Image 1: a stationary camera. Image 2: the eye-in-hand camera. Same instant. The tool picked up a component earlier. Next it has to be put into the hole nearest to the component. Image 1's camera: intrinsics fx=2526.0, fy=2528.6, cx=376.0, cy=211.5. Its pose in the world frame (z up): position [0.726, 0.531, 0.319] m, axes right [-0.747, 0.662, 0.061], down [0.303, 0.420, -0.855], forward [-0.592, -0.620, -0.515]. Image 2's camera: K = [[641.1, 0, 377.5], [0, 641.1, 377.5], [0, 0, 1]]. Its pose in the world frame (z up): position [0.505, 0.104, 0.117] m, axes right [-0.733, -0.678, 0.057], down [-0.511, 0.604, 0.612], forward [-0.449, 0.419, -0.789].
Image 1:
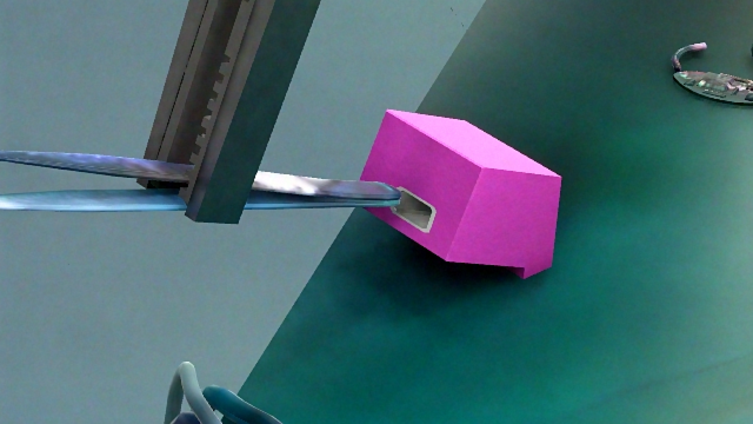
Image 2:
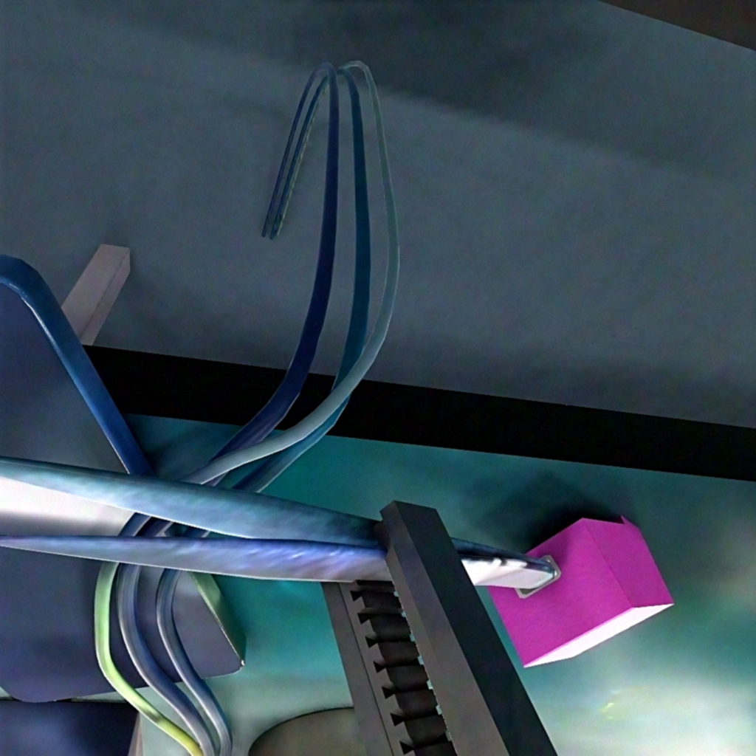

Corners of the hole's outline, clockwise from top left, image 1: (400, 188), (433, 209), (425, 230), (392, 209)
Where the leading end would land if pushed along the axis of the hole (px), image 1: (404, 195)
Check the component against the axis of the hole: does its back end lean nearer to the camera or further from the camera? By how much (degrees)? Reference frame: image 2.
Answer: Further, 1°
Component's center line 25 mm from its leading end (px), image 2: (489, 568)
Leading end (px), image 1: (393, 193)
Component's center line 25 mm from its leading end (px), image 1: (316, 191)
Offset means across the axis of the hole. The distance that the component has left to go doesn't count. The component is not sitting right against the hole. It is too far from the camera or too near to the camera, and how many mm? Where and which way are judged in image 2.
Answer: Too near to the camera, by 4.3 mm.
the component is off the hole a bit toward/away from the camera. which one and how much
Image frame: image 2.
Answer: toward, 4.3 mm
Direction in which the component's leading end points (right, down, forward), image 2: [0.66, 0.28, 0.70]
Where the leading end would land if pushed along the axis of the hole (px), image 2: (550, 576)
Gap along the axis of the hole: 3.9 mm
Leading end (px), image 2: (543, 576)
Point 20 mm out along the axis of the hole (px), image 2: (494, 577)
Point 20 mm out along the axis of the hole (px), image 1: (355, 203)
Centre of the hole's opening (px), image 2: (535, 576)
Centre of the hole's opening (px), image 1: (413, 209)
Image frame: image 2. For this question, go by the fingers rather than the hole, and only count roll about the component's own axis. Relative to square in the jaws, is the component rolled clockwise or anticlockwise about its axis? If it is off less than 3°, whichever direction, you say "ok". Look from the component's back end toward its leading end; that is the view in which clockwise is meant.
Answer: ok
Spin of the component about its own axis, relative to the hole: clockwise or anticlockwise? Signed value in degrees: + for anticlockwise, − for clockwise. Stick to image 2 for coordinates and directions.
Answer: 3
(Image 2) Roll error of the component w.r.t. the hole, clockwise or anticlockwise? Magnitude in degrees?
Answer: Anticlockwise, 3°
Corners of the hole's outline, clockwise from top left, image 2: (513, 577), (547, 556), (558, 576), (522, 596)
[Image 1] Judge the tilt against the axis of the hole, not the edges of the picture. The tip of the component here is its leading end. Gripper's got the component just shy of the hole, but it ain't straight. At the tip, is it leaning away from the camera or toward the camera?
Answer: Toward
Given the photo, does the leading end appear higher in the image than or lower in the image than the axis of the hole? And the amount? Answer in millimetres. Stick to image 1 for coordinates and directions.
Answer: Higher, 3.1 mm
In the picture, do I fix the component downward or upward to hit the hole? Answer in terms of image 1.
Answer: Fix it downward in the picture.
